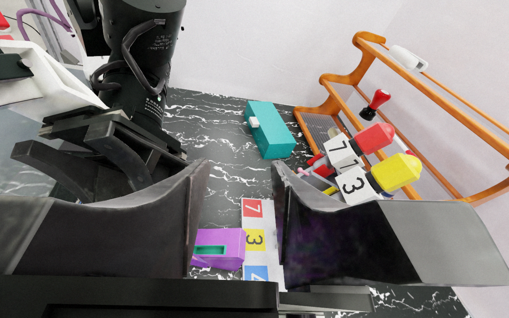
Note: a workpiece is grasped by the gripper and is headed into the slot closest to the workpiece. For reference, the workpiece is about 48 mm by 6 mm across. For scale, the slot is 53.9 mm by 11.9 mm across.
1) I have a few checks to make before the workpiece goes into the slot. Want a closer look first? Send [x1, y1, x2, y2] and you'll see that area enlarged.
[140, 210, 240, 310]
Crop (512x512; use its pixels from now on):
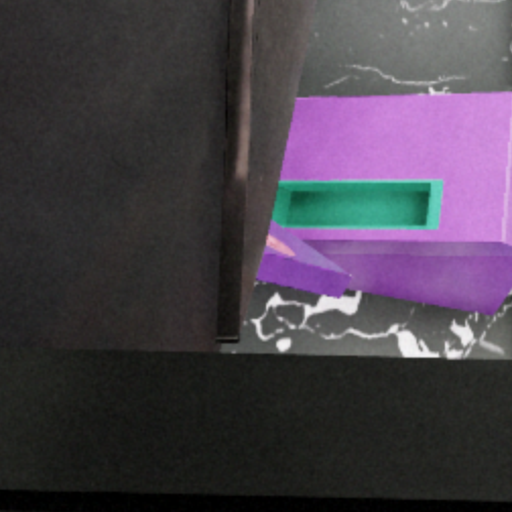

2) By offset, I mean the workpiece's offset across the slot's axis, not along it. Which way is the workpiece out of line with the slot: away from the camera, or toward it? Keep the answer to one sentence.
It is out of line toward the camera.

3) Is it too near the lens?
Yes

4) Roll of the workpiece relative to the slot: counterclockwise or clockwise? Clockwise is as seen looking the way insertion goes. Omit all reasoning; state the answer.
Clockwise

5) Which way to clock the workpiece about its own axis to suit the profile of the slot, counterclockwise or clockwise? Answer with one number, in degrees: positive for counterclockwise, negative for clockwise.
26.6
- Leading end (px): (280, 241)
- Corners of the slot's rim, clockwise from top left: (270, 183), (431, 182), (426, 226), (262, 224)
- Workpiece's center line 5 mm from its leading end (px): (271, 238)
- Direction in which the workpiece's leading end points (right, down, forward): [0.26, 0.54, 0.80]
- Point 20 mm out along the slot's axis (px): (315, 191)
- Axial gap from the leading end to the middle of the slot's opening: 35.0 mm
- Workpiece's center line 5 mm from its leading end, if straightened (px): (271, 238)
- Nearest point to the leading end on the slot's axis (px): (289, 181)
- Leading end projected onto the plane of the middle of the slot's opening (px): (339, 259)
